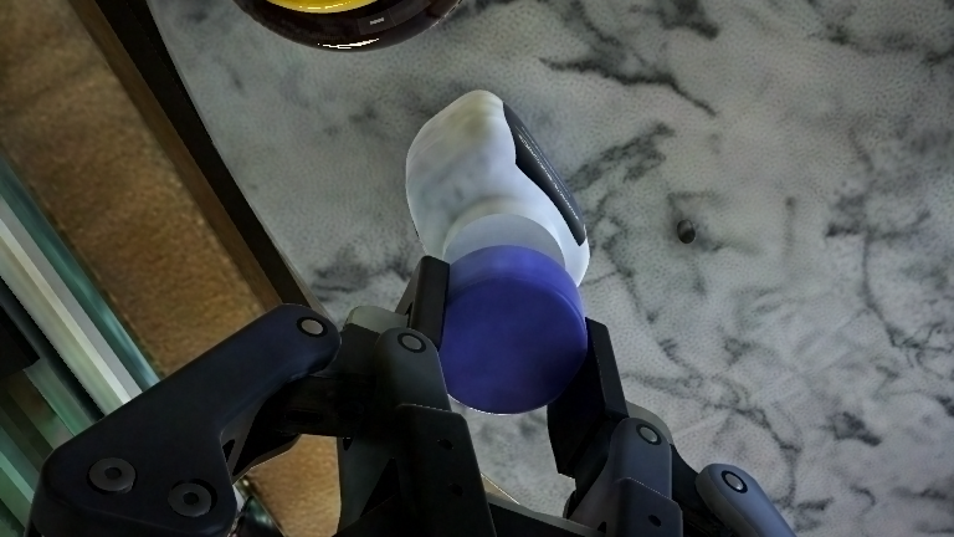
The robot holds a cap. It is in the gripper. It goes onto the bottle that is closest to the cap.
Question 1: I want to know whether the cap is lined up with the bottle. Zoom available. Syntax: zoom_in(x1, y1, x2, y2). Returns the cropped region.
zoom_in(310, 180, 580, 450)
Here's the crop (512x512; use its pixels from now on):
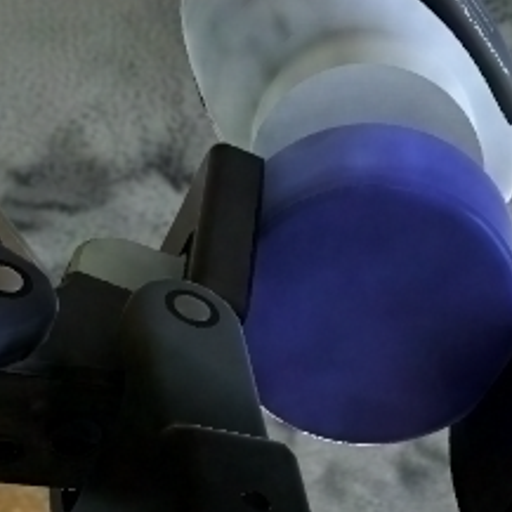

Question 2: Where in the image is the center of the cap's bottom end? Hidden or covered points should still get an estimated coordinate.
[368, 258]

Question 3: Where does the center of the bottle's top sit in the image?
[366, 179]

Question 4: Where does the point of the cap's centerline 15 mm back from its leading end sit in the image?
[371, 321]

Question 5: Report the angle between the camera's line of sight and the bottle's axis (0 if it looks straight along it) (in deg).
21 deg

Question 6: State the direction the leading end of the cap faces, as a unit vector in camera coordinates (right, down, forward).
[0.01, -0.46, 0.89]

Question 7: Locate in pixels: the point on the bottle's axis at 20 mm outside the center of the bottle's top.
[370, 233]

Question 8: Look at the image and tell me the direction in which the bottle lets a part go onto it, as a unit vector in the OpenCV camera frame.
[0.00, -0.36, 0.93]

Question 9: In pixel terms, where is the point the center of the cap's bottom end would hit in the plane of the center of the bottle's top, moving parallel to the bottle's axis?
[364, 190]

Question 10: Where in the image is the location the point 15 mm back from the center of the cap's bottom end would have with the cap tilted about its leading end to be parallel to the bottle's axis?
[372, 309]

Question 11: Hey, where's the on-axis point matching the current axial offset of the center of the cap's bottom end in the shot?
[371, 245]

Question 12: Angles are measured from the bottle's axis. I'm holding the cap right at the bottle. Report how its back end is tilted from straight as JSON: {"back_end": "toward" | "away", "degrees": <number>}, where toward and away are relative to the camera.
{"back_end": "away", "degrees": 6}

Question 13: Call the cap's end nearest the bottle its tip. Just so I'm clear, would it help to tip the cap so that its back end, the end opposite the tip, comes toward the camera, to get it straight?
Yes

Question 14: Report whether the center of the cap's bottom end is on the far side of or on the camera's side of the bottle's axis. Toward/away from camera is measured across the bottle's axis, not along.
Far side
